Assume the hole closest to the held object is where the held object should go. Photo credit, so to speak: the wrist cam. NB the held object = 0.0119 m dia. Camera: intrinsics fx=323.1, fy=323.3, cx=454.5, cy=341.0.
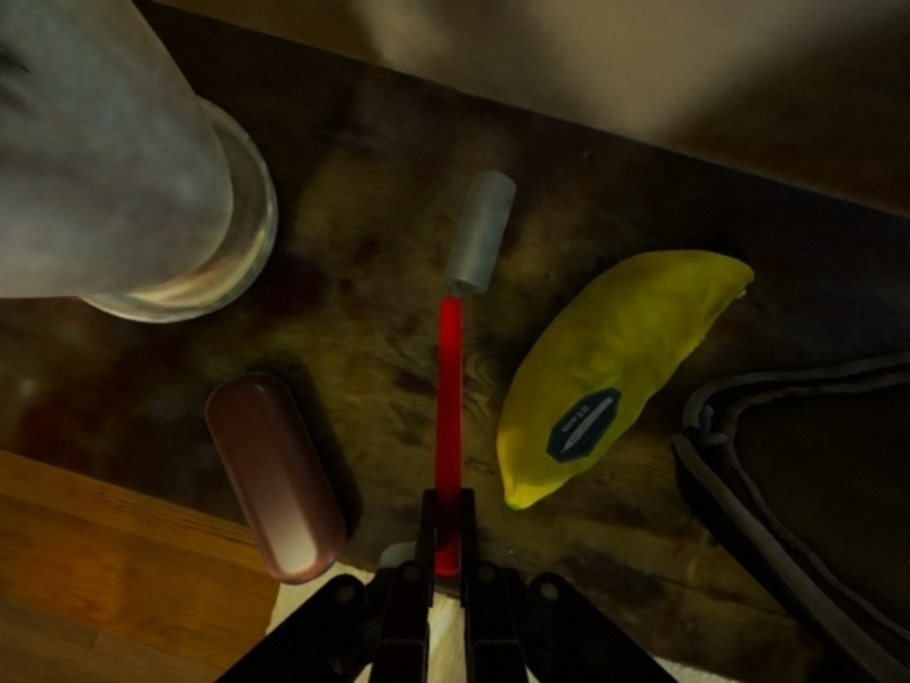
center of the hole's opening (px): (464, 285)
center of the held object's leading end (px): (451, 300)
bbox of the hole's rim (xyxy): [452, 281, 476, 289]
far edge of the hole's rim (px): (463, 288)
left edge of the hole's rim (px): (452, 282)
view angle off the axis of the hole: 77°
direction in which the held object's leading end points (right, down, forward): [0.01, -0.94, 0.33]
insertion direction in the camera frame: [0.28, -0.96, 0.05]
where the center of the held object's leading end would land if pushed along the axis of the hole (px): (456, 283)
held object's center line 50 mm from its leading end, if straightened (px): (425, 387)
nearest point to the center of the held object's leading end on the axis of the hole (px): (459, 302)

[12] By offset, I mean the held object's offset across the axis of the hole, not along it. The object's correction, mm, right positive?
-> 4.8 mm

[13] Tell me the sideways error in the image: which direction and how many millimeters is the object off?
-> Left, 4.8 mm

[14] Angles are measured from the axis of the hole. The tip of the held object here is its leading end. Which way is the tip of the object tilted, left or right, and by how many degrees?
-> Left, 14 degrees

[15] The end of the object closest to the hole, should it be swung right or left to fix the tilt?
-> It should be swung right.

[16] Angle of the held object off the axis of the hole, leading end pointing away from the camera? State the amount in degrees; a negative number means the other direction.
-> 18

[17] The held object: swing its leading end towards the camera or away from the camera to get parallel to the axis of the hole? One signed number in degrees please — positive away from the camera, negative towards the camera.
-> -18

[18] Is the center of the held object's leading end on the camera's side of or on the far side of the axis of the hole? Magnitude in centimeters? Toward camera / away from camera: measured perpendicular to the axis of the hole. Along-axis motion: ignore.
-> Unclear from this view: somewhere between 0.50 cm to the camera's side and 1.00 cm to the far side. I'd look again from closer, or from another side.
